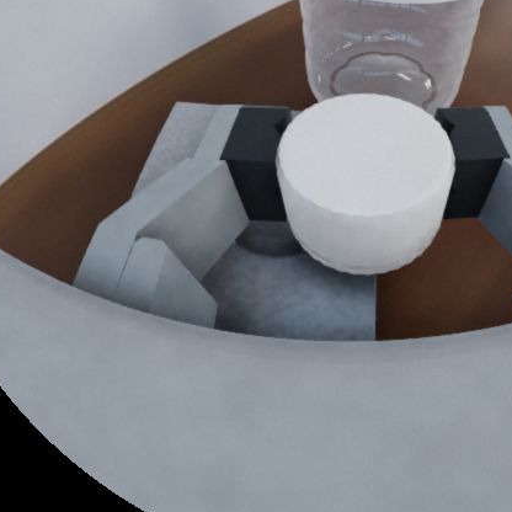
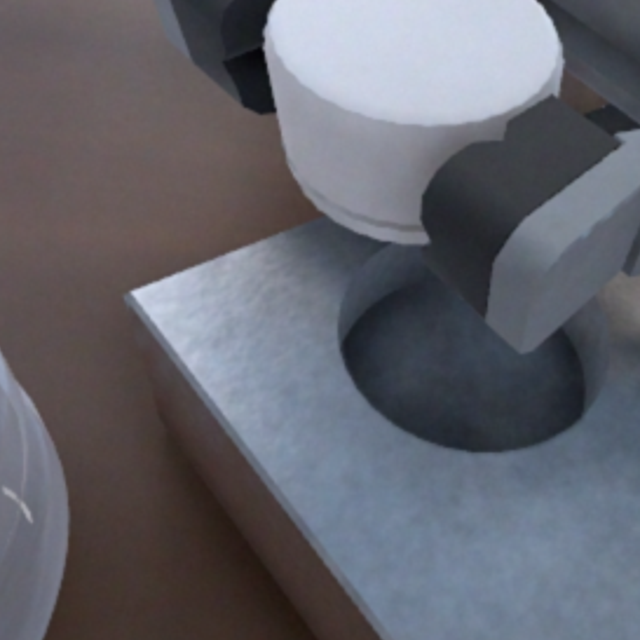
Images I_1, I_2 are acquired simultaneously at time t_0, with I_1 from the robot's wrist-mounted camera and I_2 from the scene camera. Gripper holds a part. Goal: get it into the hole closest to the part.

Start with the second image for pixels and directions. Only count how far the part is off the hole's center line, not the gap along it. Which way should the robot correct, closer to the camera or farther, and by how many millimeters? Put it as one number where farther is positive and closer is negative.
-19 mm
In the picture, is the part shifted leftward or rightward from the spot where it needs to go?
It's shifted leftward.
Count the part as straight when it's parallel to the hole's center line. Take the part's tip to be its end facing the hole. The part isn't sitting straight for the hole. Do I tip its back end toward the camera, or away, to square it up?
Away
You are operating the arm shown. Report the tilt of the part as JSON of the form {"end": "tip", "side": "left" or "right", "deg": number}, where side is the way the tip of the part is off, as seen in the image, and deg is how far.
{"end": "tip", "side": "right", "deg": 5.8}
